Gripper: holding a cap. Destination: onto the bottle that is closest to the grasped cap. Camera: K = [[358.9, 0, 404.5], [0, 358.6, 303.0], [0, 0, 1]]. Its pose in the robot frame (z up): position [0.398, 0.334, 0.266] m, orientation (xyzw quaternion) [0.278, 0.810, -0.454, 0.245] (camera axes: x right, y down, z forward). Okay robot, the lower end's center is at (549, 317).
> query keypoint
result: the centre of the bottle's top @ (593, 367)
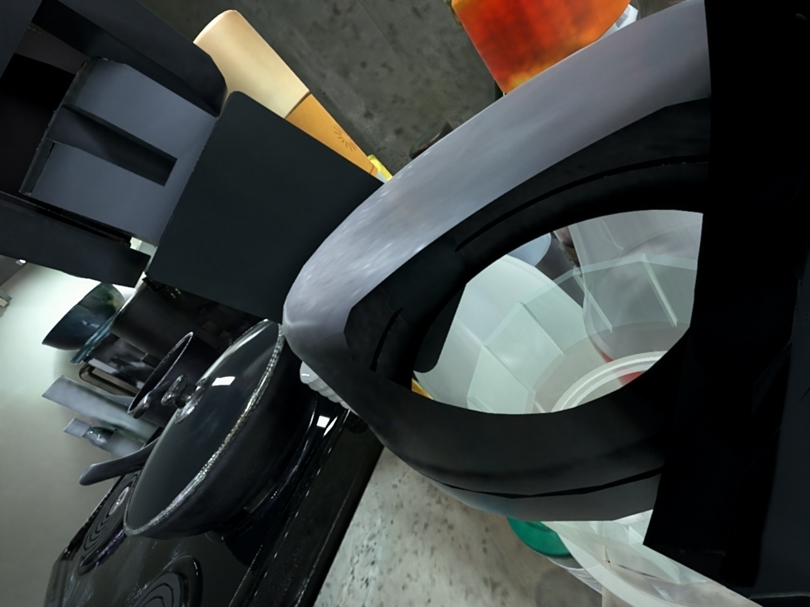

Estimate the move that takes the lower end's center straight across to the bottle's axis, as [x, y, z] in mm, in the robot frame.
[-0.3, 0.2, 0.0]
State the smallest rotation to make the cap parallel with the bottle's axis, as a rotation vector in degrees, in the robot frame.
[-5, 6, 0]
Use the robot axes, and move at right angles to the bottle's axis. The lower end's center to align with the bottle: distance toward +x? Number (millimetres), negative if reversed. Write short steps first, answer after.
Move to the right ≈ 0.4 mm, along [-0.99, 0.16, 0.00]
Move further from the camera ≈ -0.2 mm, along [-0.16, -0.99, 0.00]
x: 0.4 × -0.99 + -0.2 × -0.16 = -0.4 mm
=> -0.4
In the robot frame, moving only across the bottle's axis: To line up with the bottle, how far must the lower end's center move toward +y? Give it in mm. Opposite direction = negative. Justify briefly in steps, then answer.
Move to the right ≈ 0.4 mm, along [-0.99, 0.16, 0.00]
Move further from the camera ≈ -0.2 mm, along [-0.16, -0.99, 0.00]
y: 0.4 × 0.16 + -0.2 × -0.99 = 0.3 mm
=> 0.3
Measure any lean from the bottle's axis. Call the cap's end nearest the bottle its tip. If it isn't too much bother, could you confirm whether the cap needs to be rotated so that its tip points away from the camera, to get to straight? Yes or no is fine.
Yes
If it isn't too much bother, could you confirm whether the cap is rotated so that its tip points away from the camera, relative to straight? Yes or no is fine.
No
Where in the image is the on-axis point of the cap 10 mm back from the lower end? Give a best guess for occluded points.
(502, 241)
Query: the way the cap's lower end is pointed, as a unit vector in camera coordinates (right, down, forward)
[0.58, 0.71, 0.40]
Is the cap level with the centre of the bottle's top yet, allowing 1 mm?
no
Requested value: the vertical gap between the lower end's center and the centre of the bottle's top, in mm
10.0
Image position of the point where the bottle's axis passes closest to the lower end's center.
(553, 316)
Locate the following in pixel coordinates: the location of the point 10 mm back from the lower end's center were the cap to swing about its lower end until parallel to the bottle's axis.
(497, 252)
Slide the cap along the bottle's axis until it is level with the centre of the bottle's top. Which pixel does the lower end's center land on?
(589, 367)
